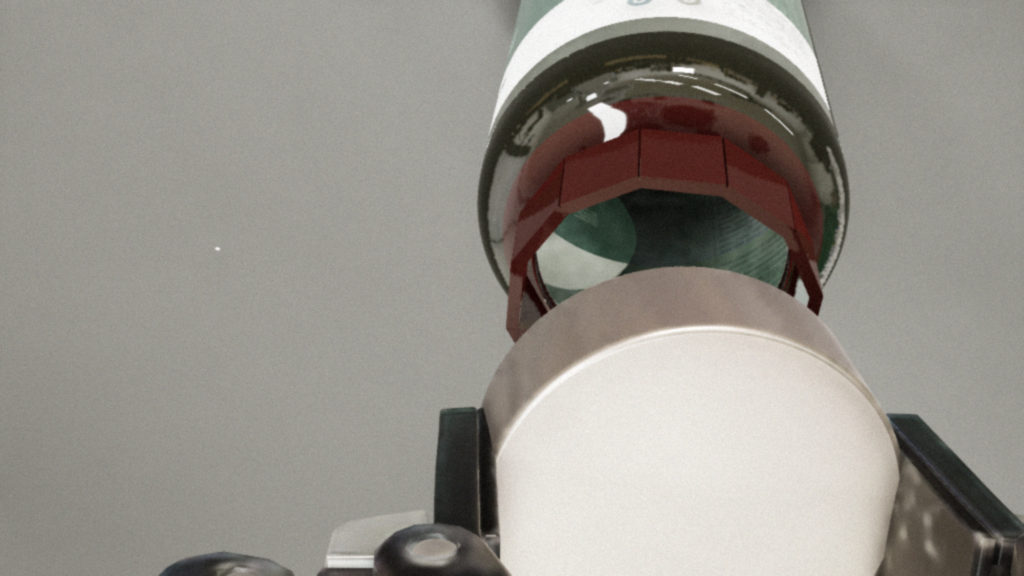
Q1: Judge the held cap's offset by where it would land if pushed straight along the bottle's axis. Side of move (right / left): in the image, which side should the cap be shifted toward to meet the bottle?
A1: Left
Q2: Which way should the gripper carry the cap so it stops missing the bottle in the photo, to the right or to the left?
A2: It should carry it to the left.
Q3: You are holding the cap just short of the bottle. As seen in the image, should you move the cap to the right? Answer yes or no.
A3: No
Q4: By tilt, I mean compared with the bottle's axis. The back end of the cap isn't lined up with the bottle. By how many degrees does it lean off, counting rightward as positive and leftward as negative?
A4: +9°
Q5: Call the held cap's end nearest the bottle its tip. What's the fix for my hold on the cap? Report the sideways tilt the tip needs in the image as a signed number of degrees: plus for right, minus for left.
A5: 9°
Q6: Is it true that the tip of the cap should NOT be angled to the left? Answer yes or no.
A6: yes
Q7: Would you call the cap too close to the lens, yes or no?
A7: No
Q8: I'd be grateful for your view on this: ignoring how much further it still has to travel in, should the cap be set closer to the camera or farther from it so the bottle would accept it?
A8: closer
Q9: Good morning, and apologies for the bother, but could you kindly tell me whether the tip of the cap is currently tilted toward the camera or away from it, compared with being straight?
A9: Away
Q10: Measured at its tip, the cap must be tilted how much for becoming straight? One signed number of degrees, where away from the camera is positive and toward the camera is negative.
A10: -9°
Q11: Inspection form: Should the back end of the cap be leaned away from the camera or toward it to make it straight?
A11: The back end should be leaned 9° away from the camera.
